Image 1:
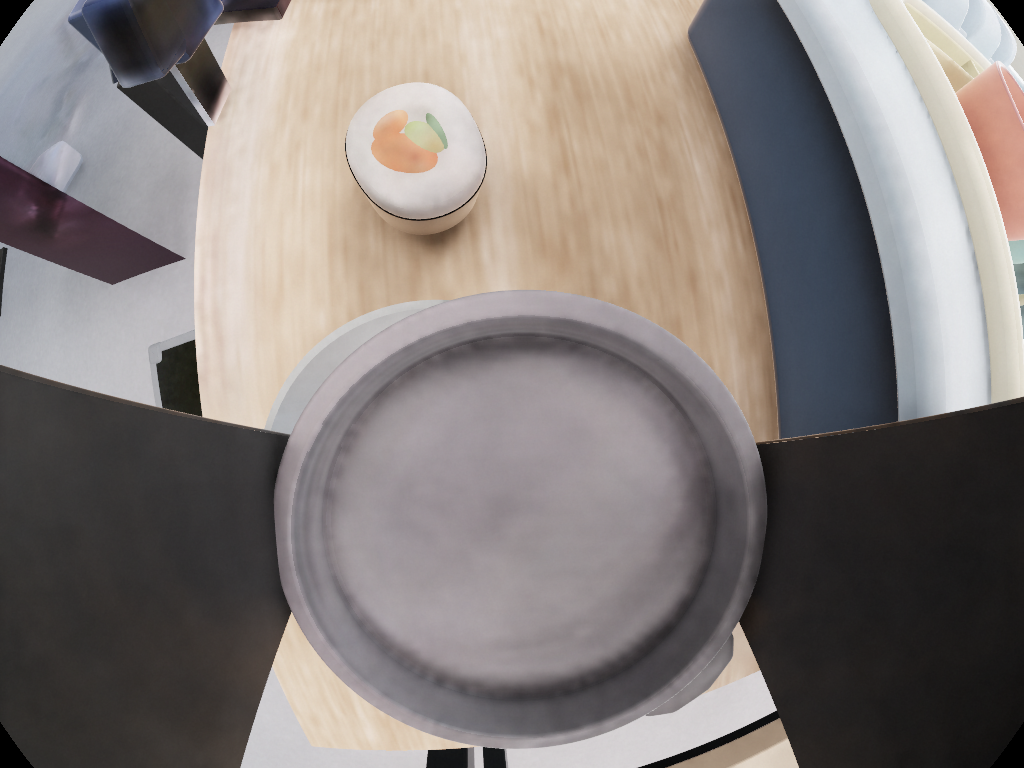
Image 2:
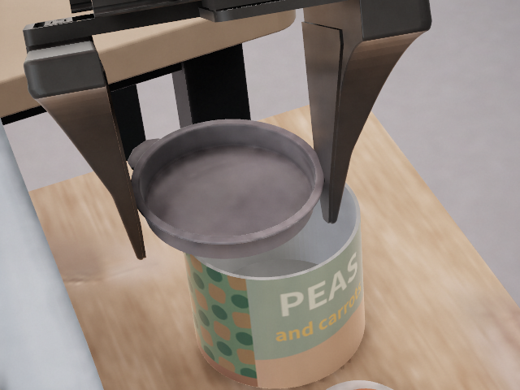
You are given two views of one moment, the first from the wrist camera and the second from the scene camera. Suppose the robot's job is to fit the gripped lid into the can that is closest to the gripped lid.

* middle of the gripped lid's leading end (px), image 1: (523, 540)
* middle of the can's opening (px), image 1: (437, 500)
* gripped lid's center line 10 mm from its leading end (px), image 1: (527, 569)
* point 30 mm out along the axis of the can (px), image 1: (408, 588)
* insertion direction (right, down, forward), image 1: [-0.08, -0.01, 1.00]
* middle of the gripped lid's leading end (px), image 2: (228, 201)
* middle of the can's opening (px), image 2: (269, 217)
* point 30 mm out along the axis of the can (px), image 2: (261, 150)
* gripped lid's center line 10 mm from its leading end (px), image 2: (227, 178)
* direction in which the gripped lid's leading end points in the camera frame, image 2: [0.04, 0.77, 0.64]
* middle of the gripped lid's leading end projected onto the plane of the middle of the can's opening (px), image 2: (231, 218)
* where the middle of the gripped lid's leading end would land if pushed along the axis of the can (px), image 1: (517, 522)

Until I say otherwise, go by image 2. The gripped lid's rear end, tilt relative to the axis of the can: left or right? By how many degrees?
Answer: right, 3°

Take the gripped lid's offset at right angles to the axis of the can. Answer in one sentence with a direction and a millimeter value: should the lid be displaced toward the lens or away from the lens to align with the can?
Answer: It should be displaced 1.9 mm toward the lens.

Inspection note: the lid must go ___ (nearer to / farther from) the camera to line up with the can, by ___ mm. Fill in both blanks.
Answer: Nearer to, 1.9 mm

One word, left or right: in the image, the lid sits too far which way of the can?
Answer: left

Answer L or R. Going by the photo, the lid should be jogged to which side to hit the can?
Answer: R
